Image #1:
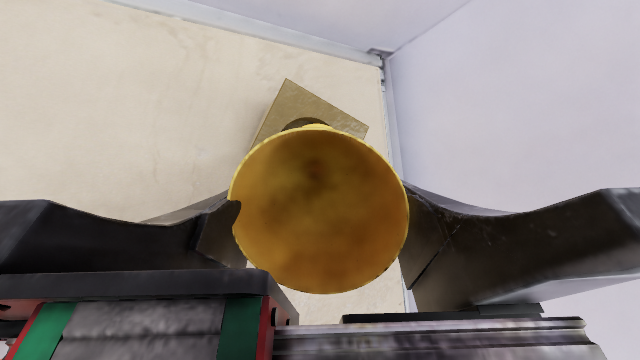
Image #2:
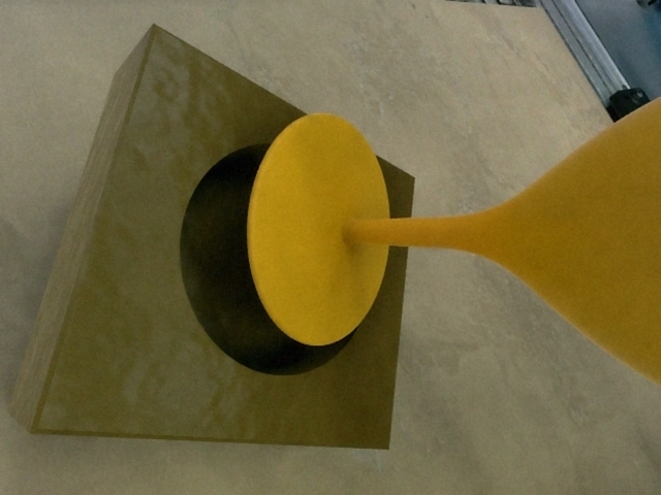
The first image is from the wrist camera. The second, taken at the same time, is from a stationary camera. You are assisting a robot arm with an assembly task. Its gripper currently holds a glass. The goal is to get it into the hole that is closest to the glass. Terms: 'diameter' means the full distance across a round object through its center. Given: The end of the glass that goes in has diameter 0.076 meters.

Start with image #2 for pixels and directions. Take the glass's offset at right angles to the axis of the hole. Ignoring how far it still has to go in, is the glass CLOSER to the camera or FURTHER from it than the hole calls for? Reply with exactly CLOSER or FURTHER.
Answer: FURTHER

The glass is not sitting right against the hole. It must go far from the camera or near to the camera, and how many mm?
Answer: Near to the camera, by 8.1 mm.

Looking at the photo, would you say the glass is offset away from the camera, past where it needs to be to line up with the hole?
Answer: Yes

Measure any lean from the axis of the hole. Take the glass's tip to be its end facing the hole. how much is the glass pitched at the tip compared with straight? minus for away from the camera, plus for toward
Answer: +11°

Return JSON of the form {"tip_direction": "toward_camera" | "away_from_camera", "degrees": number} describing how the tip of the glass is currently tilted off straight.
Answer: {"tip_direction": "toward_camera", "degrees": 11}

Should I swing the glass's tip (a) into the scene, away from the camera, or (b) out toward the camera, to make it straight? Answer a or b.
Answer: a

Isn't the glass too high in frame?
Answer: Yes

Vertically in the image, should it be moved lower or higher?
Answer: Lower

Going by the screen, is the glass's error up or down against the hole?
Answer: The error is up on the screen.

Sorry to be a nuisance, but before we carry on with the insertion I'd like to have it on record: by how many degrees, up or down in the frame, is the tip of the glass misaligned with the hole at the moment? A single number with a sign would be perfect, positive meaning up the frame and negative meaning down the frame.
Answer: +12°

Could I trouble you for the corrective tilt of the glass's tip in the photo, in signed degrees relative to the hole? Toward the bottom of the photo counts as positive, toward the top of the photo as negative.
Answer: +12°
